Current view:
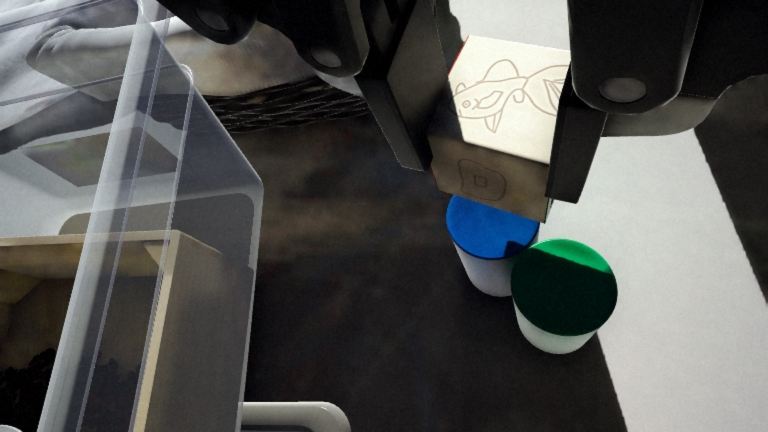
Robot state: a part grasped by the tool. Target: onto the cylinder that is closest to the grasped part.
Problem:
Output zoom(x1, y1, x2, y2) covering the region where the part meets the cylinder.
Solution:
zoom(380, 70, 660, 350)
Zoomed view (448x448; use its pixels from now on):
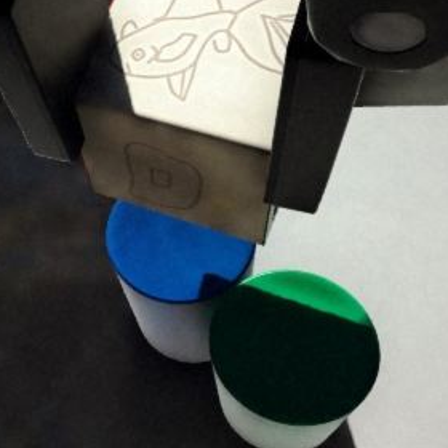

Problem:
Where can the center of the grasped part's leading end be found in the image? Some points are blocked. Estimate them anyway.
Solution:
(205, 147)

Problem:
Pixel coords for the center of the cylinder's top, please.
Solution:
(179, 231)

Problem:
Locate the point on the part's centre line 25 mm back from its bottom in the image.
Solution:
(203, 57)

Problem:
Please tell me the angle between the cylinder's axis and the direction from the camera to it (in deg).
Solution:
21.3°

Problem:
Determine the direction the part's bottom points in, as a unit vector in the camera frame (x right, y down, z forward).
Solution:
[0.26, 0.41, 0.88]

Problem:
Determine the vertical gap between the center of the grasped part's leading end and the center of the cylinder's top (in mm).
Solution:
21 mm

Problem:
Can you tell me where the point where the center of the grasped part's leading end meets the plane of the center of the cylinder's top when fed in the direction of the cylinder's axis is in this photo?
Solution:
(209, 194)

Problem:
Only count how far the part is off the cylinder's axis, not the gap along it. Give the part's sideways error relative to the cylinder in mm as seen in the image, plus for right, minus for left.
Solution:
+7 mm

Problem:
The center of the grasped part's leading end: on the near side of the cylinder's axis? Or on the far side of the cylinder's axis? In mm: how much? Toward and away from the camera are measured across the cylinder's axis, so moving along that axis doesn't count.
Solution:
Far side, 7 mm

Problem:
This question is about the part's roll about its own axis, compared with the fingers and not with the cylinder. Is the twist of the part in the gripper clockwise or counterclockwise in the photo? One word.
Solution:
clockwise

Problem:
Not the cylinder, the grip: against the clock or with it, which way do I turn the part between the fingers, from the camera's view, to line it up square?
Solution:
against

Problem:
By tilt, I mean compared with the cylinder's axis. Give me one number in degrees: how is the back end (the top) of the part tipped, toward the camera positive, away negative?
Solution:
-3.1°

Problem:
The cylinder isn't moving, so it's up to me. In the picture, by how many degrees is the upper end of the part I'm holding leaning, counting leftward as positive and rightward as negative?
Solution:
-1.7°

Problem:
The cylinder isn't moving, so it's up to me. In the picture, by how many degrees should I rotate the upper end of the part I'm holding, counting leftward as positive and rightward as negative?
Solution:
1.7°
